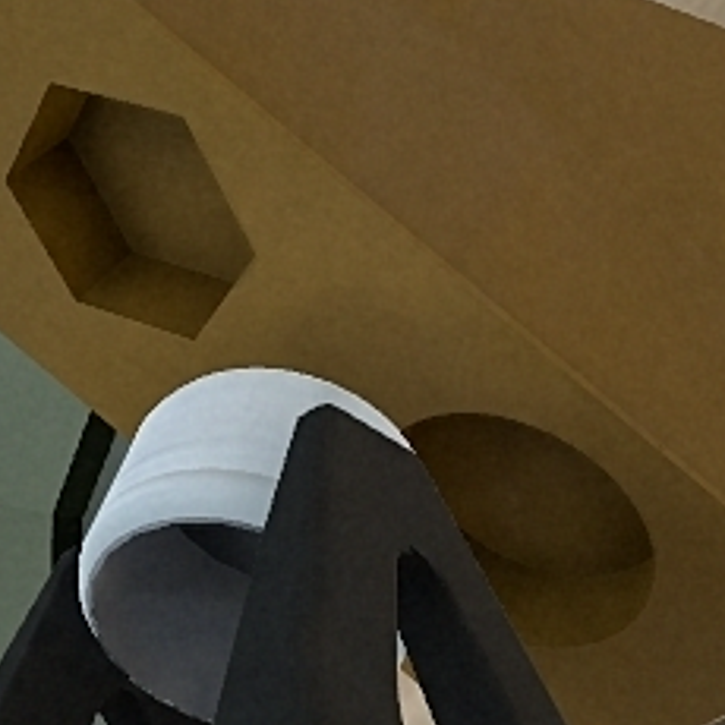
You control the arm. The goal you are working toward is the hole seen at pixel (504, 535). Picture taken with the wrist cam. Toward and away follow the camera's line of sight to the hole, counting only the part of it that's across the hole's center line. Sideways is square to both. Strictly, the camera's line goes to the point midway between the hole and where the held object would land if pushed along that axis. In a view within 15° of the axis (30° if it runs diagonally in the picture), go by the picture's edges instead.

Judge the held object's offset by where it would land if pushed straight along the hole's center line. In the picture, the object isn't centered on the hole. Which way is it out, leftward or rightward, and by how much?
Leftward, 23.9 mm

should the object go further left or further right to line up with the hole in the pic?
further right

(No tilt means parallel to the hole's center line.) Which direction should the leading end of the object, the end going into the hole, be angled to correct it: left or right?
right

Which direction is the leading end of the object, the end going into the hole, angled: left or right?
left

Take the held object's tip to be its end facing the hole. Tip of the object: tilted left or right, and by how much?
Left by 14°

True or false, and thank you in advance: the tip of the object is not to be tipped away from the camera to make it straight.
True

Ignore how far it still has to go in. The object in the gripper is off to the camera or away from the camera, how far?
To the camera, 5.3 mm.

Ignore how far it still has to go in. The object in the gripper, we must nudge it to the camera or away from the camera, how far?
Away from the camera, 5.3 mm.

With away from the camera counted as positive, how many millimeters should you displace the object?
5.3 mm
